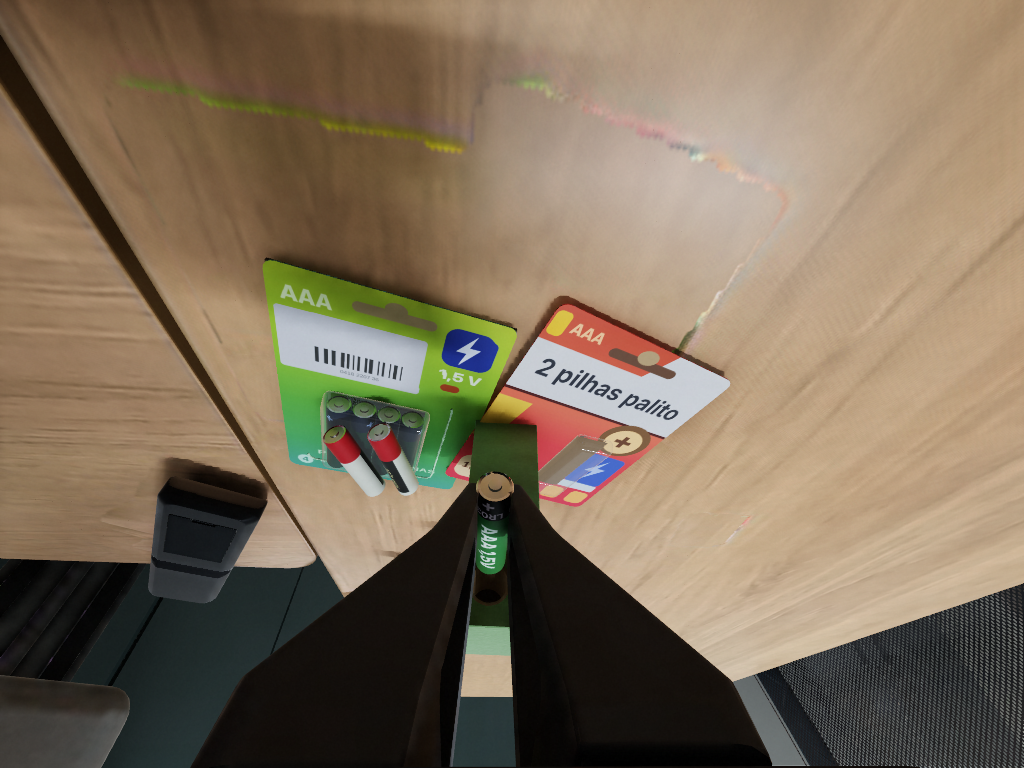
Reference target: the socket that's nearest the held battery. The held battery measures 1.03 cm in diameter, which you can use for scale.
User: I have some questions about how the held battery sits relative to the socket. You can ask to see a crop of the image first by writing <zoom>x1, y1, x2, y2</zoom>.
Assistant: <zoom>400, 480, 560, 640</zoom>
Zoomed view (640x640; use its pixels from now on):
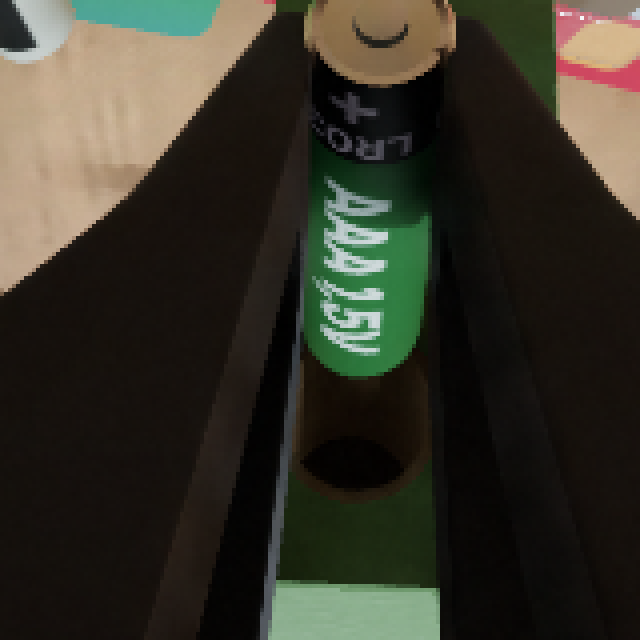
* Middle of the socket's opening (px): (357, 409)
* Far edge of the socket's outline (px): (364, 332)
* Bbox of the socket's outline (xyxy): [283, 332, 431, 490]
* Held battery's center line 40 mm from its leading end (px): (378, 52)
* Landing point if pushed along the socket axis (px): (360, 330)
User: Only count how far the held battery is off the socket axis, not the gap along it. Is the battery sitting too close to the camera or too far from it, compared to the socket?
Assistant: Too far
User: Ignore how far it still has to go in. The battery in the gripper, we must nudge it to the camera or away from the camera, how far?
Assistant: To the camera, 6 mm.
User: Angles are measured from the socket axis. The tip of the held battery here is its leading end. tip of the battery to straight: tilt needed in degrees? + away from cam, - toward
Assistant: +4°
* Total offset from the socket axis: 6 mm
